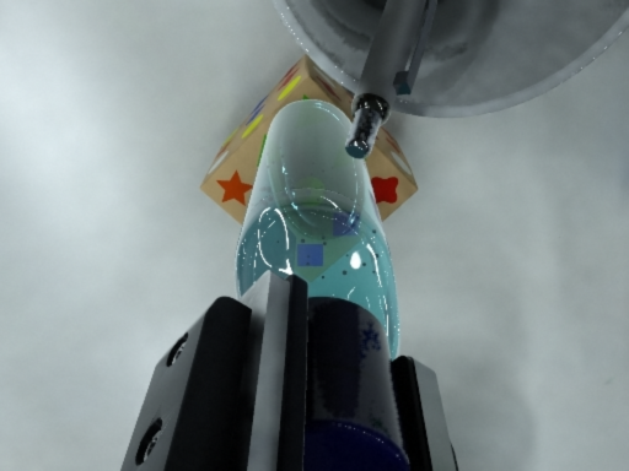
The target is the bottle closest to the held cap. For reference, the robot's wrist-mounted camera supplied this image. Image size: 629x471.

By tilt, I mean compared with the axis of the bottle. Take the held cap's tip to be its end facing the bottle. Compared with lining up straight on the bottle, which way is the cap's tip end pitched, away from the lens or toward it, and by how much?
Toward the lens, 6°

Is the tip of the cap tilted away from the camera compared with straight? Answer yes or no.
no

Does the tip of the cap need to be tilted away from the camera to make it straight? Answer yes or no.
yes
